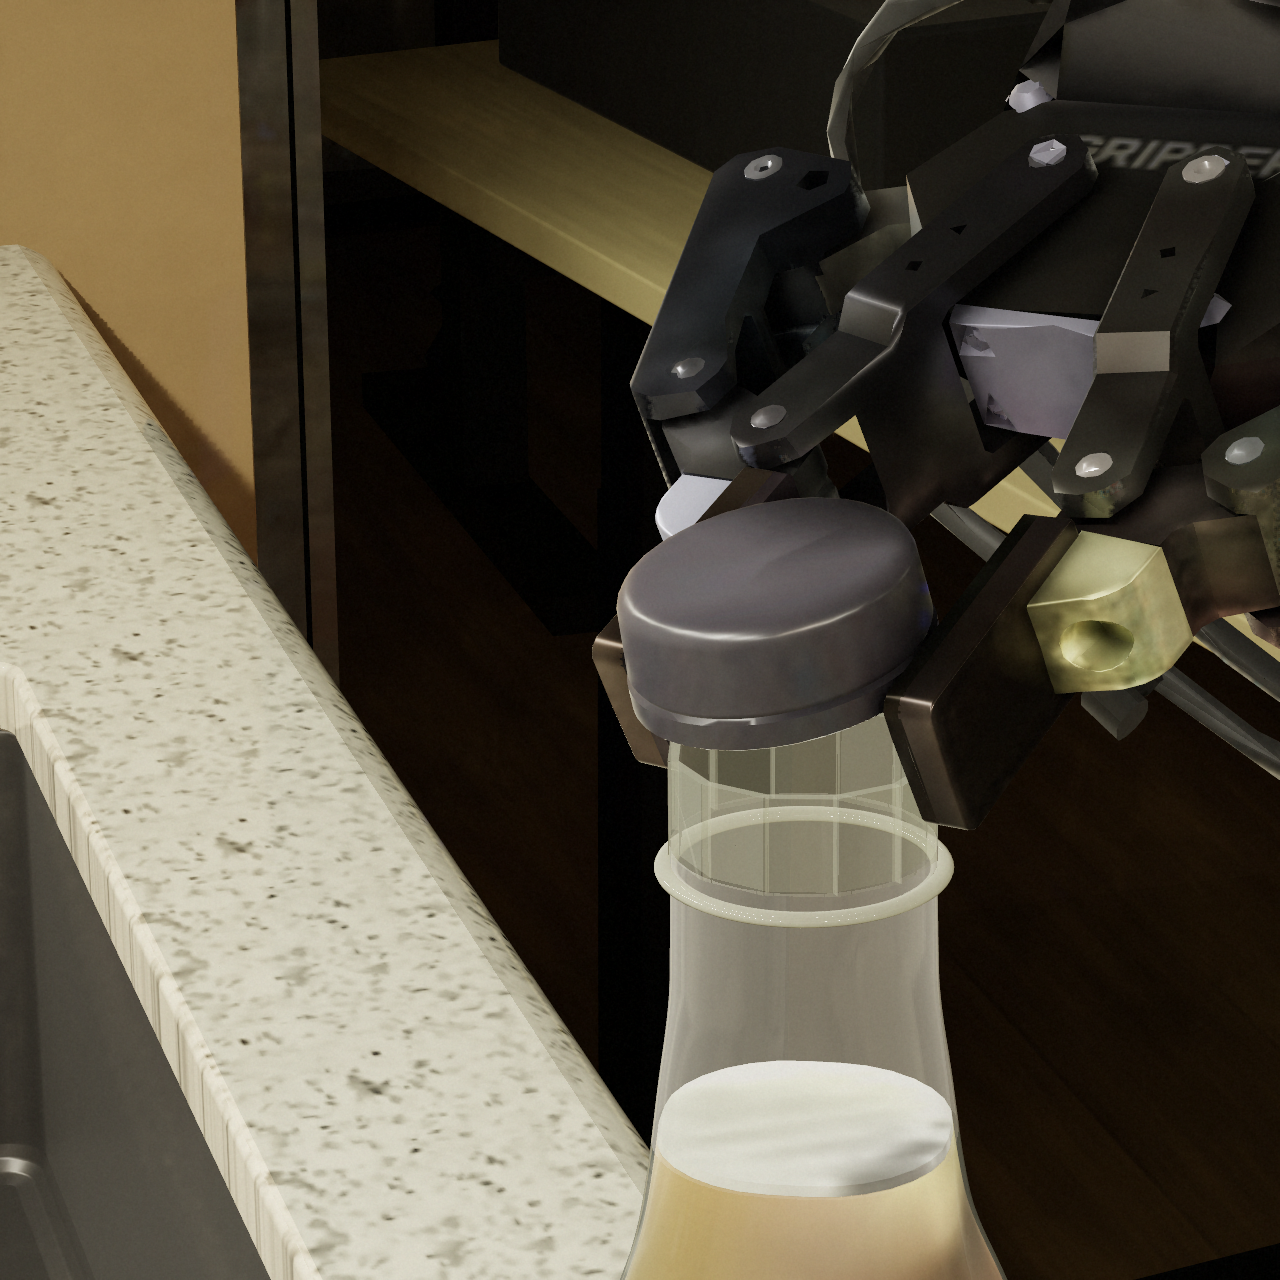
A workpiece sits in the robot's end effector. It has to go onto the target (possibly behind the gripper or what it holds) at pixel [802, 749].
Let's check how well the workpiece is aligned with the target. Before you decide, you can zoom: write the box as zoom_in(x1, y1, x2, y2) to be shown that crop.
zoom_in(510, 450, 1060, 1000)
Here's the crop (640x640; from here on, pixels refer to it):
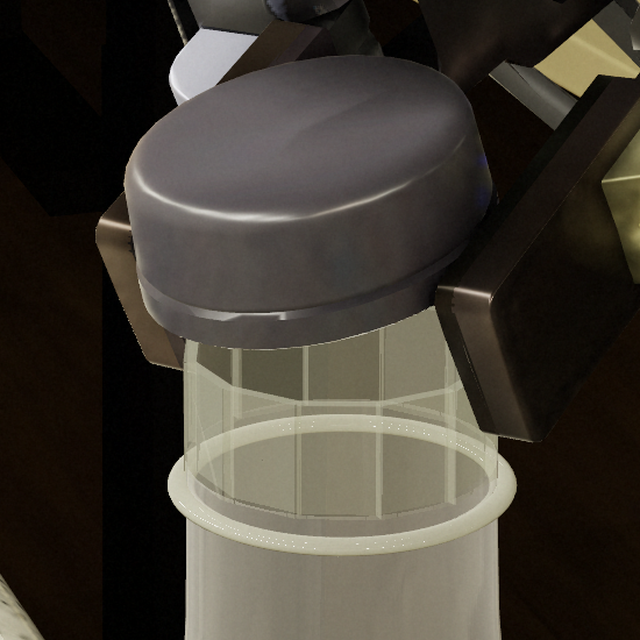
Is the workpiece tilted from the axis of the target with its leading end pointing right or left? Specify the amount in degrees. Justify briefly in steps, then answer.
Leading end at [324, 259]
10 mm back along its center line: [306, 177]
If it were straight, that would be at [324, 171]
The difference has a component of 17.8 px left
At about 9.27 px/mm, that's 17.8 / 9.27 = 1.9 mm
Its rear end leans asin(1.9 / 10) = 11° that way, so its leading end points right
So: 11° right
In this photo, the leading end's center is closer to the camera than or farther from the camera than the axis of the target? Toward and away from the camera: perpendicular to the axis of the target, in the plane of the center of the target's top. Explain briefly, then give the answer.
Leading end at [324, 259], target at [340, 348]
Gap along the axis ≈ 10.0 mm
Pushed straight on, it lands at [323, 344]
Its miss has a component of 3.9 px farther from the camera
Scale that way ≈ 3.24 px/mm
Offset = 3.9 / 3.24 = 1.2 mm
So: farther
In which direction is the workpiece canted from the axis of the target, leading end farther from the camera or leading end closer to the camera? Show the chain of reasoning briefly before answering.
If it were straight, the workpiece would be seen about 70° from end-on
It's seen about 64° from end-on
Its rear end leans 70 - 64 = 6° closer to the camera, so its leading end points farther from the camera
So: farther
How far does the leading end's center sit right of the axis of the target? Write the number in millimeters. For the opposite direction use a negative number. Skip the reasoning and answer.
-1.8
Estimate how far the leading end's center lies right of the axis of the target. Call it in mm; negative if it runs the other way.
-1.8
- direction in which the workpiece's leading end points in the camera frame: [0.21, 0.88, 0.43]
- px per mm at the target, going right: 9.2
